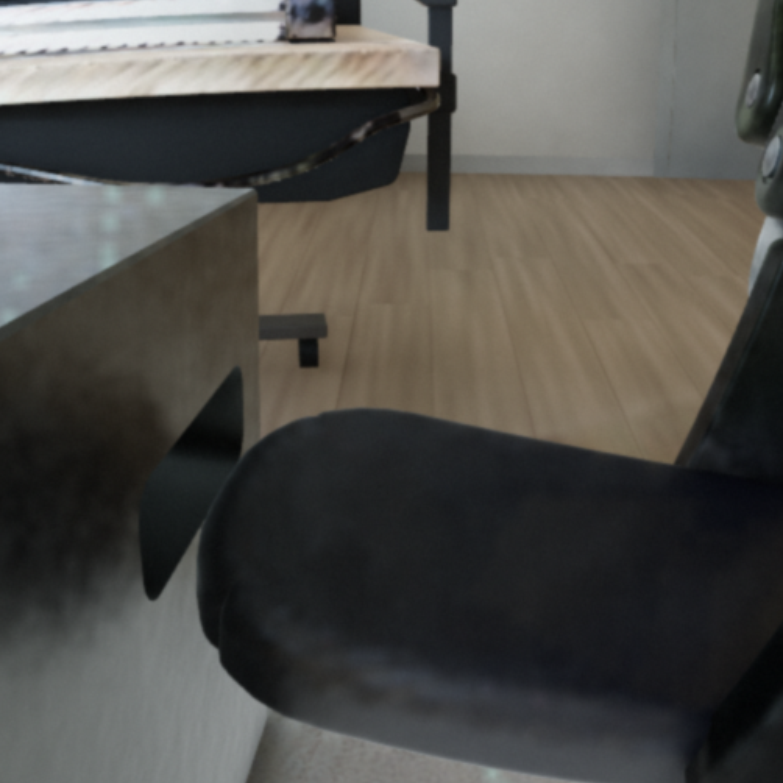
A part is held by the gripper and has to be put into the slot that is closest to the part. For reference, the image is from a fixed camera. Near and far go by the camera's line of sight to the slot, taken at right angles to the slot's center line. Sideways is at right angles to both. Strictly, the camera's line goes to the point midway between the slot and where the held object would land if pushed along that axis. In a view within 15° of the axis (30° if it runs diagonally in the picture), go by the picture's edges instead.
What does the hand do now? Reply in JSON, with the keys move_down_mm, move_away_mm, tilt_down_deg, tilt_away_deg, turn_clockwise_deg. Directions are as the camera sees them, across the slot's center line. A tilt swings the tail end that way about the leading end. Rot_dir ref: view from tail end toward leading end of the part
{"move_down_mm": -4.9, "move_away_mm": 6.6, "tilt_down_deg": -10, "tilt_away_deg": -1, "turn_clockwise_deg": 14}
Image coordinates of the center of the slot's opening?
(201, 468)
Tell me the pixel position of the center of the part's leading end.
(216, 515)
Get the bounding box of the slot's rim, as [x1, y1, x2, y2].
[135, 356, 244, 616]
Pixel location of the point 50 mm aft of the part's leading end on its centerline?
(691, 618)
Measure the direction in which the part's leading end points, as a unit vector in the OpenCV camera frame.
[-0.96, -0.19, 0.22]
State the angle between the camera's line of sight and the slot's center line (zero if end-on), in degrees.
74.0°
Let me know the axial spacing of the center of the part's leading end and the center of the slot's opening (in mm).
4.1 mm
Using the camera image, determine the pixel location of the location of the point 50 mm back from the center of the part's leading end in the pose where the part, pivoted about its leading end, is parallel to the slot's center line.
(704, 536)
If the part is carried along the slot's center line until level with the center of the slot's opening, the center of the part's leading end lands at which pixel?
(179, 510)
